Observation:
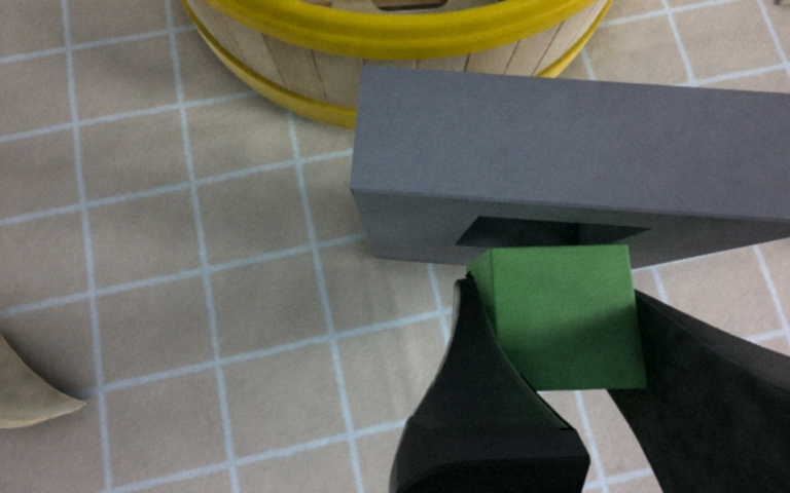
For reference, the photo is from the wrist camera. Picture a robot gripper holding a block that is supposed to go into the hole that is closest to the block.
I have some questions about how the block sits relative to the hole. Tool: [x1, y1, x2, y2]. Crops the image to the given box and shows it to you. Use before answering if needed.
[360, 83, 770, 493]
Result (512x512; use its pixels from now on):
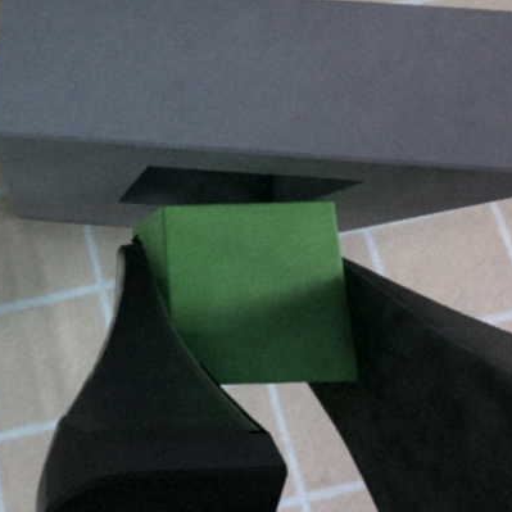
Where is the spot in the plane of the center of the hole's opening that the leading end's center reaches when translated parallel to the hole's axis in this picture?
(219, 200)
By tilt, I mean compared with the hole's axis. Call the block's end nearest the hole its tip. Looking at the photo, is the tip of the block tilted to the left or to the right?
To the left.
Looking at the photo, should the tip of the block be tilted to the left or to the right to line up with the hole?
To the right.
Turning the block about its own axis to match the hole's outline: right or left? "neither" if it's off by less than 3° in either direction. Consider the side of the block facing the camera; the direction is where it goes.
neither
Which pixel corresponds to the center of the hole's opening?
(219, 193)
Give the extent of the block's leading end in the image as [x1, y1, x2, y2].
[131, 199, 335, 228]
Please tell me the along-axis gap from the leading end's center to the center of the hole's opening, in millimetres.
3.7
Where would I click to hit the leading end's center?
(218, 215)
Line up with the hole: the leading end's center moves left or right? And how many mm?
0.1 mm right
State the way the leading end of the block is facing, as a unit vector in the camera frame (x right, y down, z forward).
[-0.03, -0.98, 0.19]
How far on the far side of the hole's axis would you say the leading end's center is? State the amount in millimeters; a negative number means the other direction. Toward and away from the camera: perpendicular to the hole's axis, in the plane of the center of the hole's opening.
7.1
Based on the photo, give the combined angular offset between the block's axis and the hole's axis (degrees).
6
